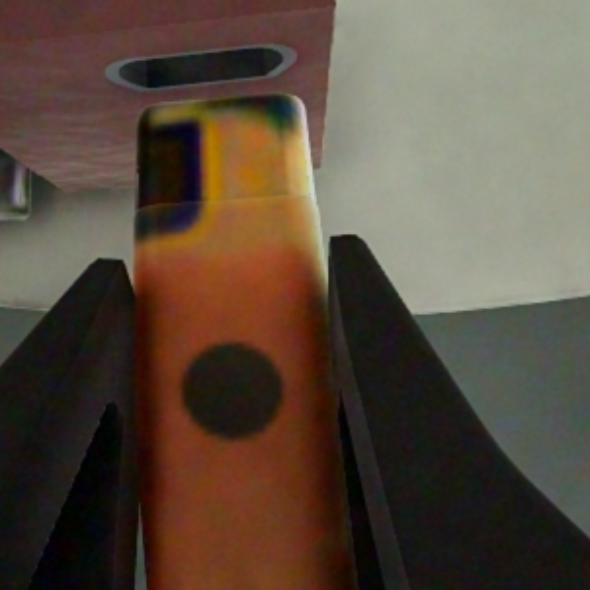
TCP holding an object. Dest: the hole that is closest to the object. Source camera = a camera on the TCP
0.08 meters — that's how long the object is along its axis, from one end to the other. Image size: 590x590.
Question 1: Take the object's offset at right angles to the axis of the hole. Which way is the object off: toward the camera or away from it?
Toward the camera, 2.4 mm.
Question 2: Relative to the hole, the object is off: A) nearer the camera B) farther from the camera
A
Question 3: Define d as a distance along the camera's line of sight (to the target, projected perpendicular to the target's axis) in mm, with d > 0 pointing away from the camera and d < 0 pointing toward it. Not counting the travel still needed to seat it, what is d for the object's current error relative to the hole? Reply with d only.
-2.4
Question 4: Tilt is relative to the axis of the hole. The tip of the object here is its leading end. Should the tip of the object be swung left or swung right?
It should be swung left.
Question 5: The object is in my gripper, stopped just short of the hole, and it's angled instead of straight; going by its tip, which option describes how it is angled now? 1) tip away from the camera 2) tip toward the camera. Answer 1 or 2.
1
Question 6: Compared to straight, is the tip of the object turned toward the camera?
No
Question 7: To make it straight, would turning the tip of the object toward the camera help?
Yes
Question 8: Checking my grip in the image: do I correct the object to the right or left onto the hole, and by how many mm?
Left, 2.3 mm
